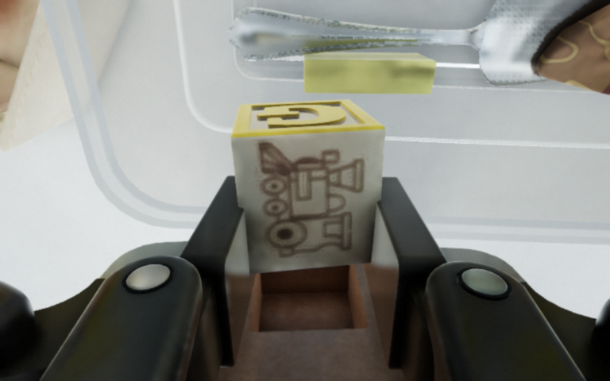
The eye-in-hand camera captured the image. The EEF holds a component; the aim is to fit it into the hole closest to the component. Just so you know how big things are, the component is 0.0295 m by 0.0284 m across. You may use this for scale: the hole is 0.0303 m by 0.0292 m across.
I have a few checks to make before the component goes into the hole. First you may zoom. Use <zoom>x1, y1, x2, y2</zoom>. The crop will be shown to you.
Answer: <zoom>100, 1, 480, 381</zoom>
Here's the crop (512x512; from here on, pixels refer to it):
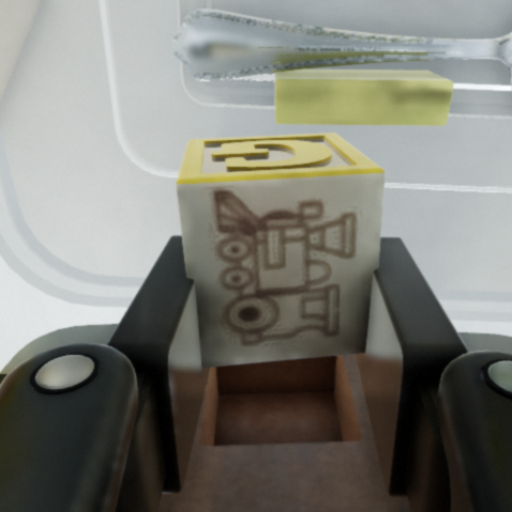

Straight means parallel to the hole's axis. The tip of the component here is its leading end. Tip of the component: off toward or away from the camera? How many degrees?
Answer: Toward, 4°

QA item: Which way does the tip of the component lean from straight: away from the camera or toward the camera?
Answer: The tip leans 4° toward the camera.

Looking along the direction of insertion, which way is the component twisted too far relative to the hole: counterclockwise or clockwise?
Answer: counterclockwise

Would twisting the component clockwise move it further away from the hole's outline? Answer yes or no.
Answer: No

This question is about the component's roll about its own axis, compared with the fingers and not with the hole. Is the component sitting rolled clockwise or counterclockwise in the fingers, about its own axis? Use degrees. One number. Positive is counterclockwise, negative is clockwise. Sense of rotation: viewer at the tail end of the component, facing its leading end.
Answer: +7

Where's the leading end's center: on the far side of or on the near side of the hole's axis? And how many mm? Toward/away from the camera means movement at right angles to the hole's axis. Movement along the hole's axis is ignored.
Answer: 1 mm to the near side

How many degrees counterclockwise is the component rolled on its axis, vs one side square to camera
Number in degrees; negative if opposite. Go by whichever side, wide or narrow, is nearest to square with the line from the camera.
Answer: +6

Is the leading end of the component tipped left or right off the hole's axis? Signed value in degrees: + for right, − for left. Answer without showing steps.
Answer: +1

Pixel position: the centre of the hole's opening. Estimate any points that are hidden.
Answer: (278, 382)

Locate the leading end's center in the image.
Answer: (276, 314)

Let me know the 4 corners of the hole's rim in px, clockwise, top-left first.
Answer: (213, 337), (337, 334), (362, 441), (198, 446)

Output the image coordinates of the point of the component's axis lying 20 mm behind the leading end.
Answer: (273, 213)

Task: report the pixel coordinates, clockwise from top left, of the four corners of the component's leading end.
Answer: (201, 283), (333, 273), (374, 354), (196, 370)

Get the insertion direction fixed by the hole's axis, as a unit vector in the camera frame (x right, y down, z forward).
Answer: [0.01, 0.88, 0.48]

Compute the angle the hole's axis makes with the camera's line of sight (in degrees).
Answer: 46

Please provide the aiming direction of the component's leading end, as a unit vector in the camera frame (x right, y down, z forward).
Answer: [0.02, 0.91, 0.42]

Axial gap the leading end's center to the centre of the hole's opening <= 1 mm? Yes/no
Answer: no

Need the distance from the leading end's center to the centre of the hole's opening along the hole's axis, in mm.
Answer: 18

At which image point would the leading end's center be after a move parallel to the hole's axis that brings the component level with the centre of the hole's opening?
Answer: (277, 384)

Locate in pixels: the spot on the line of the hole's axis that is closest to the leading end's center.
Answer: (277, 312)

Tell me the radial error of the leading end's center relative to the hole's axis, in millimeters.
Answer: 1
